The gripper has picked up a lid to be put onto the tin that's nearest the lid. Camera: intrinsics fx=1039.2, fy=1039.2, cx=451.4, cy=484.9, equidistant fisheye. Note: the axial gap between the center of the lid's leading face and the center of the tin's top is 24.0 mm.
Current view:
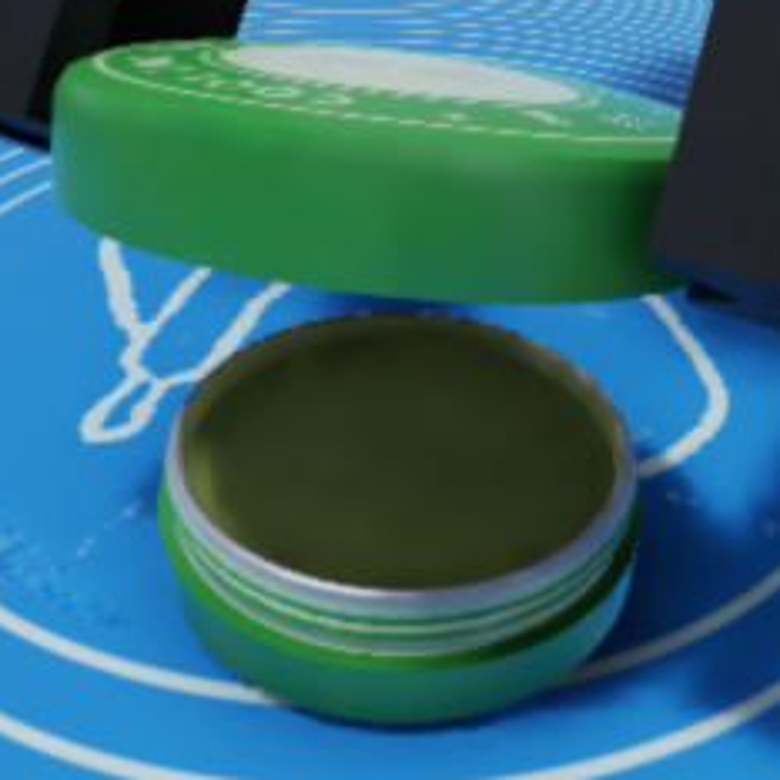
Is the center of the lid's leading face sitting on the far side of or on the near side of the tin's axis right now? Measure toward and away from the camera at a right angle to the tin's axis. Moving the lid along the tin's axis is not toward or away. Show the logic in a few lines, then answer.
Lower end at (385, 193), tin at (401, 428)
Gap along the axis ≈ 24.0 mm
Pushed straight on, it lands at (381, 459)
Its miss has a component of 31.4 px to the near side
Scale that way ≈ 7.23 px/mm
Offset = 31.4 / 7.23 = 4.3 mm
So: Near side

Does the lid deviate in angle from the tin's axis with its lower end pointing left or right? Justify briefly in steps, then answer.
Lower end at (385, 193)
10 mm back along its center line: (402, 54)
If it were straight, that would be at (388, 59)
The difference has a component of 13.5 px right
At about 14.94 px/mm, that's 13.5 / 14.94 = 0.9 mm
Its top leans asin(0.9 / 10) = 5° that way, so its lower end points left
So: Left

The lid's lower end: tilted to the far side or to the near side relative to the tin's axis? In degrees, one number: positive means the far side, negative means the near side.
-11
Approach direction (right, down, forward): [-0.05, 0.76, 0.65]
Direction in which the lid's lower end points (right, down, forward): [-0.13, 0.87, 0.48]
